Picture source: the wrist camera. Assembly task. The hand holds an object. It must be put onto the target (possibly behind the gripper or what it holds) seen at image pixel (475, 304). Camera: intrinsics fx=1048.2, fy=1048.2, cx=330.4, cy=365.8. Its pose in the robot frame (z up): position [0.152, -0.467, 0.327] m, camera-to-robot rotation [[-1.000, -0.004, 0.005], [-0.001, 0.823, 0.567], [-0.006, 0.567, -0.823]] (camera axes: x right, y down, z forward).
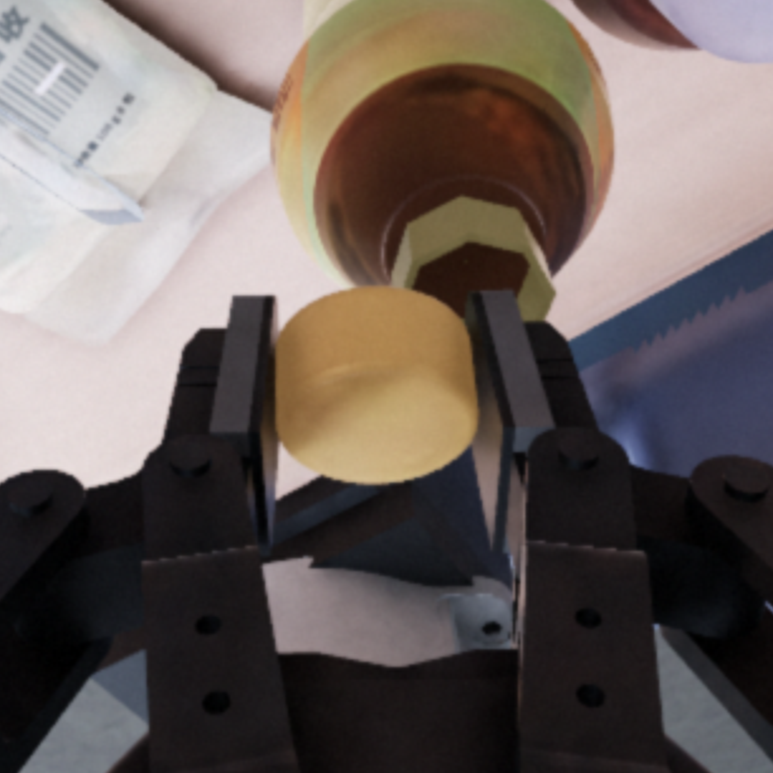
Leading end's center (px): (372, 348)
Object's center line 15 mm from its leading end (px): (376, 425)
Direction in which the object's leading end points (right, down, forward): [-0.02, -0.78, 0.63]
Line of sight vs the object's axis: 50 degrees
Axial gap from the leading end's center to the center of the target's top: 5.1 mm
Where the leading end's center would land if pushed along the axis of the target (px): (371, 331)
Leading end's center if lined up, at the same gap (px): (478, 321)

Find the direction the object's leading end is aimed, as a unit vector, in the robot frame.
[0.02, -0.28, -0.96]

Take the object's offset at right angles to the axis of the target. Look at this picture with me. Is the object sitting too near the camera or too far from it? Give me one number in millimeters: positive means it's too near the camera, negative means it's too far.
-2.7 mm

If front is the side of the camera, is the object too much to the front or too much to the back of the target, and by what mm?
Too much to the back, 2.7 mm.

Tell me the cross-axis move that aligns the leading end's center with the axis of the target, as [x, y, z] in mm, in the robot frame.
[-16.4, -5.3, 0.0]

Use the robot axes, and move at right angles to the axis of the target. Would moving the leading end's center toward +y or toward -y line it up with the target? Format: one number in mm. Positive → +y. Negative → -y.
-5.3

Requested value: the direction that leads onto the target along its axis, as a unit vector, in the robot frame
[0.00, 0.00, -1.00]

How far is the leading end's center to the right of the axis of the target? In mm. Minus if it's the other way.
-17.0

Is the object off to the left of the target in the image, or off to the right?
It's off to the left.

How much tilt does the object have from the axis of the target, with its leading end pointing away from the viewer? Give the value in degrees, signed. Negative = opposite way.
-16
